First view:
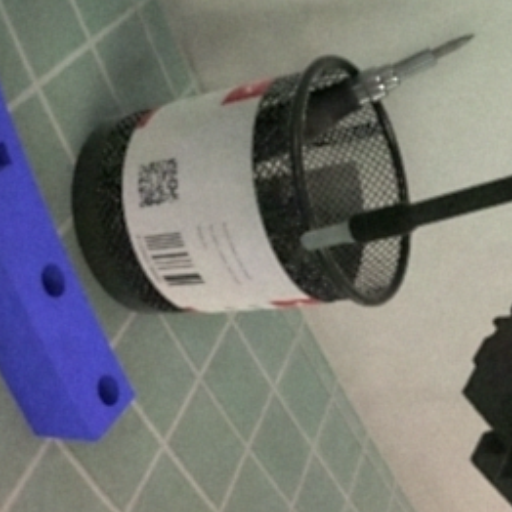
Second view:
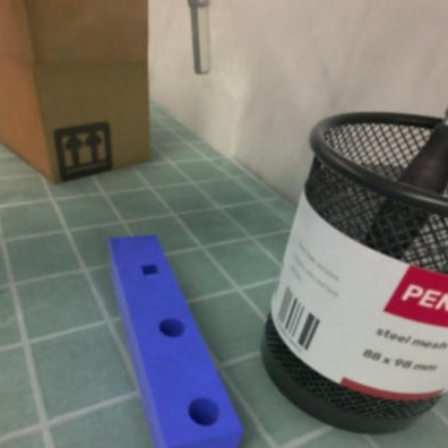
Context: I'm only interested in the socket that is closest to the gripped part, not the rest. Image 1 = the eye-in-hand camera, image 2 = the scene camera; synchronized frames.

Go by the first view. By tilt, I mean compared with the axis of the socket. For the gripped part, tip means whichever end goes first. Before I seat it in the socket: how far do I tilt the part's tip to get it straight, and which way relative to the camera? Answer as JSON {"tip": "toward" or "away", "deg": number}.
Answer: {"tip": "toward", "deg": 10}
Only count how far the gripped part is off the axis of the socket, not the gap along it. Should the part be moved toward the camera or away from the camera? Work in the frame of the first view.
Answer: toward the camera
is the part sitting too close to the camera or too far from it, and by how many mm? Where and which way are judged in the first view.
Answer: too far from the camera, 2.6 mm
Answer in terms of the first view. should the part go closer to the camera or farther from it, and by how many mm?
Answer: closer to the camera, 2.6 mm
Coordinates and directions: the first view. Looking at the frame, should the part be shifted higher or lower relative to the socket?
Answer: Lower
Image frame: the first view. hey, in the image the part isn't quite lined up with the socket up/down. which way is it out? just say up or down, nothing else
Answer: up
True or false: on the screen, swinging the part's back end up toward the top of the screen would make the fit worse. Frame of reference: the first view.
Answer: True
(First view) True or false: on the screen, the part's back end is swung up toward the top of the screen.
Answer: True
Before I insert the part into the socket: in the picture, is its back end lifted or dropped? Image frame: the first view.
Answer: Lifted
